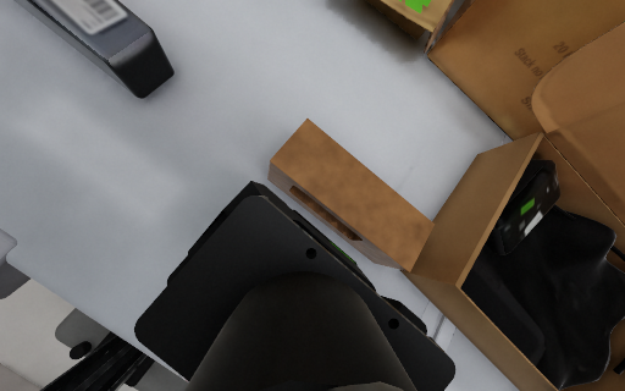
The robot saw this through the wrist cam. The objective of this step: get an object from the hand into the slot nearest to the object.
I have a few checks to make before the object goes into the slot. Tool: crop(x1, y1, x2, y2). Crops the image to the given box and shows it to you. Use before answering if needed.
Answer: crop(220, 140, 410, 330)
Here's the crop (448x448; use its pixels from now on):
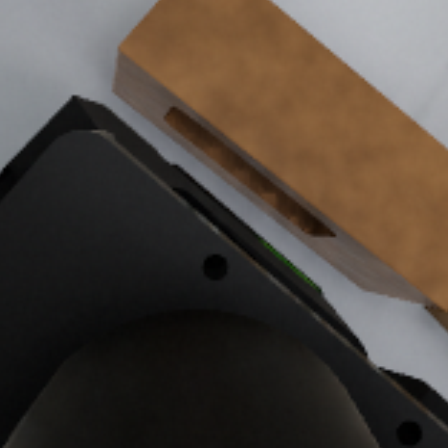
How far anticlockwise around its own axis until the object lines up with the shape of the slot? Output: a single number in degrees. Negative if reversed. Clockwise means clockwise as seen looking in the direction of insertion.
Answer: -1.7
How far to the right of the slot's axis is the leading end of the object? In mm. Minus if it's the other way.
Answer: 10
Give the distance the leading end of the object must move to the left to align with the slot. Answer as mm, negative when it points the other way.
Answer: 10
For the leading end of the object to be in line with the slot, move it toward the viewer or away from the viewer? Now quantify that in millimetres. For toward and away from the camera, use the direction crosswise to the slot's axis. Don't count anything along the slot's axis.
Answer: Hard to tell from this view: somewhere between 2 mm toward and 16 mm away. I'd look again from closer, or from another side.
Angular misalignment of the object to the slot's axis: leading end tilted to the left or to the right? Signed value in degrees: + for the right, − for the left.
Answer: 3.0
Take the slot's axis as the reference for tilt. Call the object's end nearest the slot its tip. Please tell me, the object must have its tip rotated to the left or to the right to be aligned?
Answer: To the left.
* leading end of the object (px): [243, 226]
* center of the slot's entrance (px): [246, 175]
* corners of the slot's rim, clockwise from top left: [173, 103], [341, 237], [308, 235], [162, 119]
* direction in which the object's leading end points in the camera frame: [0.62, -0.73, 0.29]
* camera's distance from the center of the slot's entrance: 18.9 cm
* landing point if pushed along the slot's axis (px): [269, 188]
